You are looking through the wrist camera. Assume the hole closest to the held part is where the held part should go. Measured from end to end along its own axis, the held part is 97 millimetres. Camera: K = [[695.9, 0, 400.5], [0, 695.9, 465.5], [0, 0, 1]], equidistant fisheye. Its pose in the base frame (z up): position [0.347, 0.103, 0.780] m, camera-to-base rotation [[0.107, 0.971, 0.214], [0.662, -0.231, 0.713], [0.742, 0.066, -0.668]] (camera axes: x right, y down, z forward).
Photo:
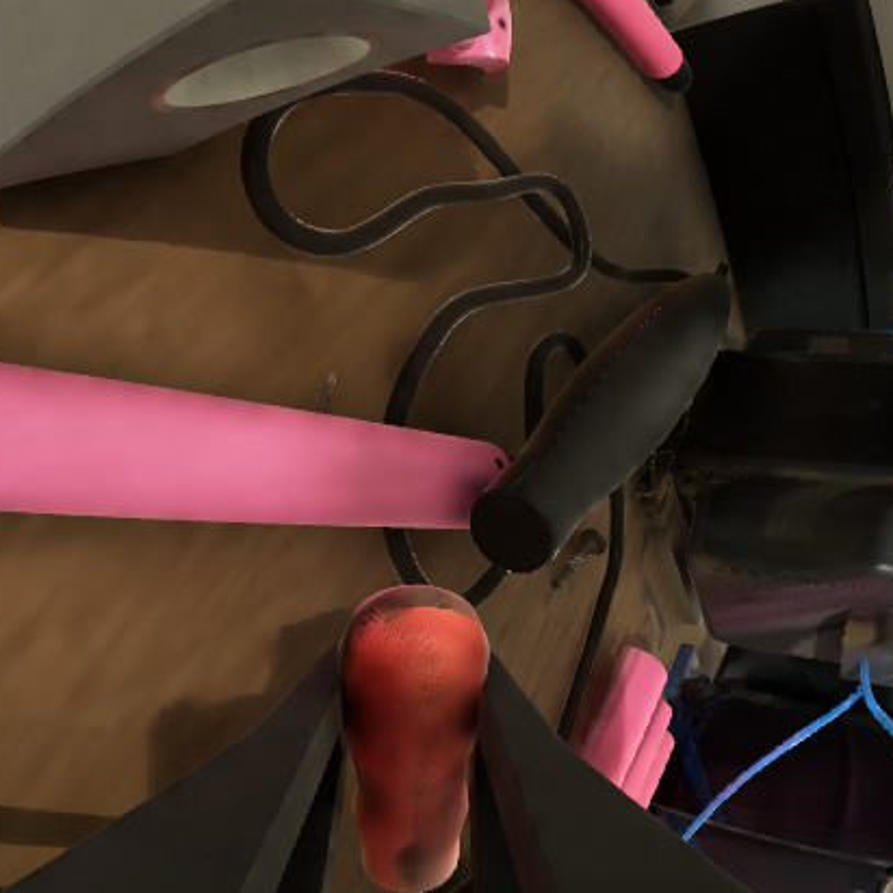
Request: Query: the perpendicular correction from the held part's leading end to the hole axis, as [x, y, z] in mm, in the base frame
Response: [-0.1, 0.3, 0.1]

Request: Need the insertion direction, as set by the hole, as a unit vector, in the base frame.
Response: [-0.98, -0.21, 0.00]

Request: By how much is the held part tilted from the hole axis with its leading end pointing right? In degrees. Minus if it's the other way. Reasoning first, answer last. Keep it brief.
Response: Leading end at (413, 606)
50 mm back along its center line: (412, 824)
If it were straight, that would be at (478, 827)
The difference has a component of 62.9 px left
At about 5.56 px/mm, that's 62.9 / 5.56 = 11.3 mm
Its tail end leans asin(11.3 / 50) = 13° that way, so its leading end points right
Final answer: 13

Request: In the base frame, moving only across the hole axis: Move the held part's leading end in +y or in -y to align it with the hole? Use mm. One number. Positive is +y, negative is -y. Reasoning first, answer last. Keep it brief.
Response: Move right ≈ 0.2 mm, along [-0.15, 0.73, 0.67]
Move away from the camera ≈ 0.1 mm, along [-0.14, 0.66, -0.74]
y: 0.2 × 0.73 + 0.1 × 0.66 = 0.2 mm
Final answer: 0.2

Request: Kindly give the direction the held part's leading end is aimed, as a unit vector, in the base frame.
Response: [-0.97, -0.09, 0.21]

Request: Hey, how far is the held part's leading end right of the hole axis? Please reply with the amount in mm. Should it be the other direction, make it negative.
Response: -0.2

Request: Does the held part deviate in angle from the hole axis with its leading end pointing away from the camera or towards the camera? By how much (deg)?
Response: 4° towards

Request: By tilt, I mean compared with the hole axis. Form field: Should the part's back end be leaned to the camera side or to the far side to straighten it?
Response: The back end should be leaned 4° to the camera side.

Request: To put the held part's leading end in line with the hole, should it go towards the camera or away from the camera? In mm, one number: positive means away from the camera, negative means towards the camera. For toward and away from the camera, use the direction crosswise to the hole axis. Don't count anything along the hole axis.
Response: 0.1
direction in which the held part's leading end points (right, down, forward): [-0.01, -0.91, -0.41]
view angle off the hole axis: 77°
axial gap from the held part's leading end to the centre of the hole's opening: 70.6 mm
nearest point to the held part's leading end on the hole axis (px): (415, 605)
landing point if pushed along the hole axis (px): (265, 73)
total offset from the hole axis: 0.3 mm
